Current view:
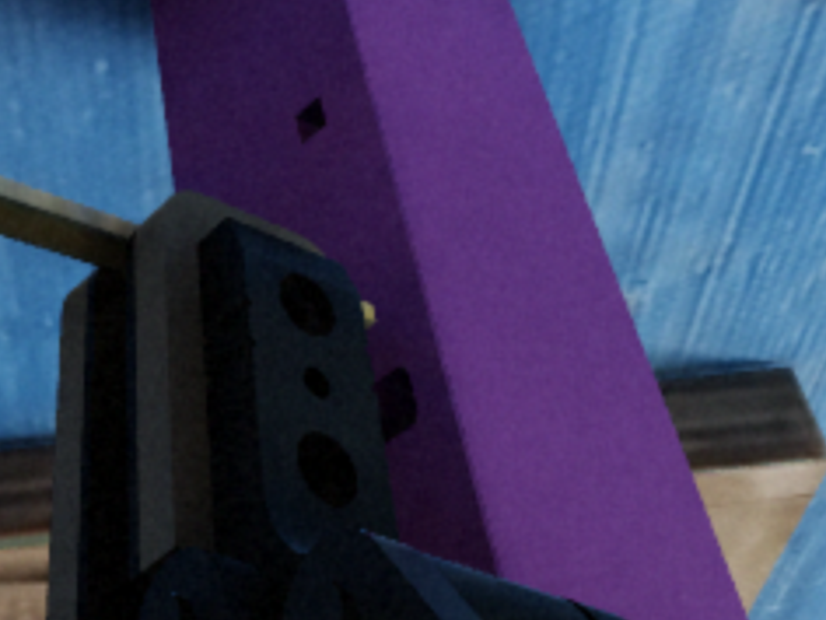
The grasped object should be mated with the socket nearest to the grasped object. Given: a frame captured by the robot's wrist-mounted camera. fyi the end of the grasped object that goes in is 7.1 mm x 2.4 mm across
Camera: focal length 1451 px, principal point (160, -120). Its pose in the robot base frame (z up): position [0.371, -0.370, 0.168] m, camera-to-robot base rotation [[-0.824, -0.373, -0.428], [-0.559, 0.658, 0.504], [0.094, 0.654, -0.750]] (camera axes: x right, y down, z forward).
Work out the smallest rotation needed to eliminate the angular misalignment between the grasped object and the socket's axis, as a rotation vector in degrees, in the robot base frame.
[0, -1, -4]

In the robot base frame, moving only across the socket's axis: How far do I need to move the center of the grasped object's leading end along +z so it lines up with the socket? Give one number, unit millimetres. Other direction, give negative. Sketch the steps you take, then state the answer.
Move down in the image ≈ 8.3 mm, along [0.04, 0.65, 0.76]
Move farther from the camera ≈ -4.3 mm, along [0.05, 0.76, -0.65]
z: 8.3 × 0.76 + -4.3 × -0.65 = 9.1 mm
=> 9.1

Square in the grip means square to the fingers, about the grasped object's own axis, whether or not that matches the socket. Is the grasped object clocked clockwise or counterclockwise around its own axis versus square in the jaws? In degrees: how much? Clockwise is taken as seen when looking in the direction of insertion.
clockwise, 8 degrees

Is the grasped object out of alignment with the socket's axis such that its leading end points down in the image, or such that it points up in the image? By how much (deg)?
up, 2 degrees

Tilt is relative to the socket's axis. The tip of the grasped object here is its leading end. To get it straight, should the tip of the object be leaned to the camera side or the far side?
Lean it 4° to the far side.

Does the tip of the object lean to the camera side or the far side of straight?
It leans to the camera side, by 4°.

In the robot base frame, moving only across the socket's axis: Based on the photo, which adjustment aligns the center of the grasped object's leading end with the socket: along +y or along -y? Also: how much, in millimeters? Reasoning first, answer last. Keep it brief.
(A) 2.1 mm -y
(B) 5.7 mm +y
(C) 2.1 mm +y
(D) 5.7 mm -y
Move down in the image ≈ 8.3 mm, along [0.04, 0.65, 0.76]
Move farther from the camera ≈ -4.3 mm, along [0.05, 0.76, -0.65]
y: 8.3 × 0.65 + -4.3 × 0.76 = 2.1 mm
=> C

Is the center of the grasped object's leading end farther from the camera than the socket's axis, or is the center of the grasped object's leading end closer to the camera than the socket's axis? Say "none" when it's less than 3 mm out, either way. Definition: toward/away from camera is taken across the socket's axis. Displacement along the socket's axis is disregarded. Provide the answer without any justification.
farther

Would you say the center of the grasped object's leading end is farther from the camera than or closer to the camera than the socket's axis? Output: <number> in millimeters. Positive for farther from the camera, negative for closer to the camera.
4.3
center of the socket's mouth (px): (376, 415)
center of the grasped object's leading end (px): (362, 327)
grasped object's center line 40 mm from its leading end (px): (56, 225)
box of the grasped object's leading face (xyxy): [341, 305, 383, 348]
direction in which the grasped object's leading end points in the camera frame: [0.83, 0.38, 0.41]
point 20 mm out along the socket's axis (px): (235, 366)
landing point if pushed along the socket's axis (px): (372, 331)
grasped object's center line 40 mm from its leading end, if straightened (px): (71, 216)
